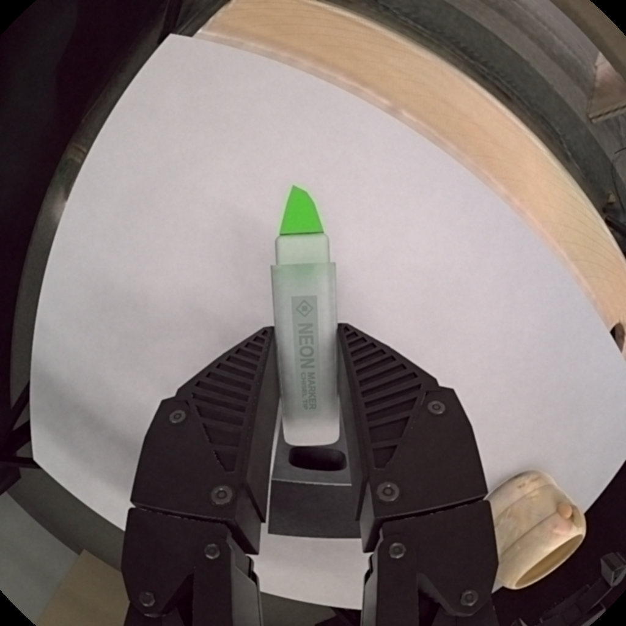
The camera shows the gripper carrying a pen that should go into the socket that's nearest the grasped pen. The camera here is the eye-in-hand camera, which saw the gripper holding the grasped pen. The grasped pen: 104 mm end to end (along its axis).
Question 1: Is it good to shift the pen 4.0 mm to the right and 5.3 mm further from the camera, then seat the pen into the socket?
No. That move goes the wrong way. Tilt the pen's back end 9° to the right, pivoting on its leading end. Move the pen 4.0 mm to the right and 5.3 mm nearer to the camera. Then slide it straight in.
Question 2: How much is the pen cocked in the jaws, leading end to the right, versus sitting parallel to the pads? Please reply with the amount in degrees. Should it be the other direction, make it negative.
0
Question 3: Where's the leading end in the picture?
[311, 438]
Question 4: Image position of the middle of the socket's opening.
[317, 458]
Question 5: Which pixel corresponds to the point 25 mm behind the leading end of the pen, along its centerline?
[309, 388]
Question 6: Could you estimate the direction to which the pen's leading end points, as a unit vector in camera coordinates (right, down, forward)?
[0.04, 0.98, 0.19]
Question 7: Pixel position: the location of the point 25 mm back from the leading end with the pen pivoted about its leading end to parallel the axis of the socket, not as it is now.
[319, 388]
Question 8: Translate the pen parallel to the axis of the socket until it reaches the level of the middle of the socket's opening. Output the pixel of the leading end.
[310, 449]
